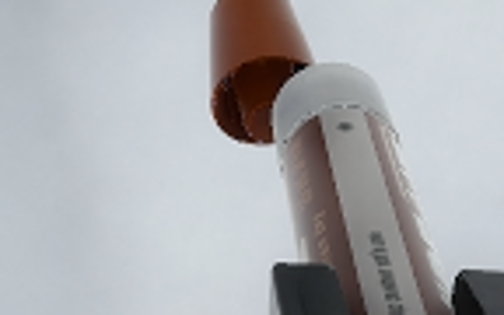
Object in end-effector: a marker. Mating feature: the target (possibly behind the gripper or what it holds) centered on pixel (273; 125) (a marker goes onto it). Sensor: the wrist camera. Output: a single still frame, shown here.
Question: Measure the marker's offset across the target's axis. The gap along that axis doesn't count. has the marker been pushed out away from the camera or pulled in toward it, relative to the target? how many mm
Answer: pulled in toward the camera, 2 mm

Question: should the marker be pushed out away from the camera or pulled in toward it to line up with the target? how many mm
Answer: pushed out away from the camera, 2 mm

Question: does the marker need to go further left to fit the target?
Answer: yes

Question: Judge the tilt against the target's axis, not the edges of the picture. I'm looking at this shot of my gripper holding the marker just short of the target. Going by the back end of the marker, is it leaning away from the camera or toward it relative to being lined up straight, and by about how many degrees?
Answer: Toward the camera, 16°
